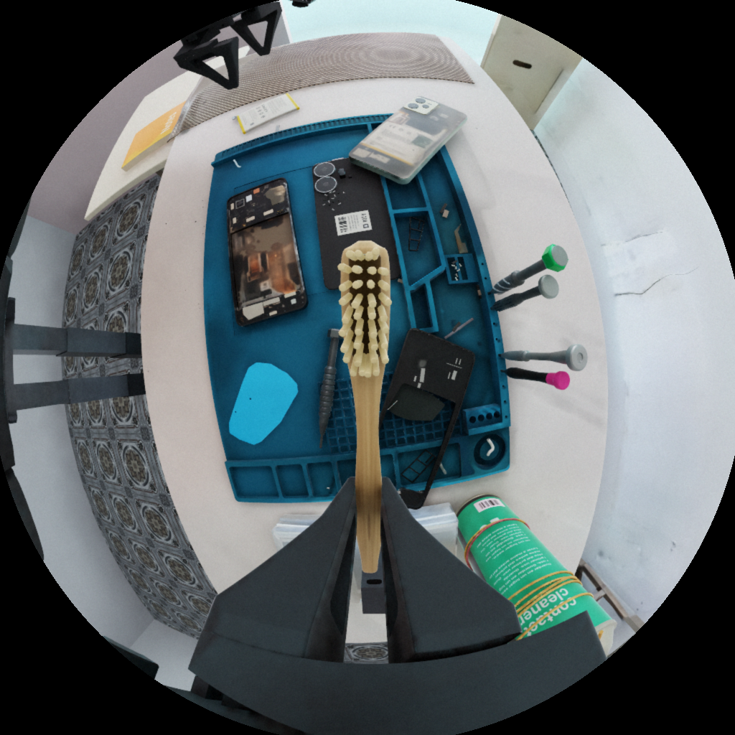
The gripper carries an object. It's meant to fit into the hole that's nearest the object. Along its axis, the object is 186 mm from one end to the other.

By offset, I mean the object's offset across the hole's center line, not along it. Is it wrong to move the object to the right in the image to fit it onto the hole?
No
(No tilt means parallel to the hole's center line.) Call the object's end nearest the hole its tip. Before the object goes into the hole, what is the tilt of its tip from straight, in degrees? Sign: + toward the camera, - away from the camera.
-26°
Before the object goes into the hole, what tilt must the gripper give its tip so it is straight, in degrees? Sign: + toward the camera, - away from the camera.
+26°
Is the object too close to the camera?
Yes.
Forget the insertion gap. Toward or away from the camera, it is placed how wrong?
Too much toward the camera
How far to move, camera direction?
9.1 mm away from the camera.
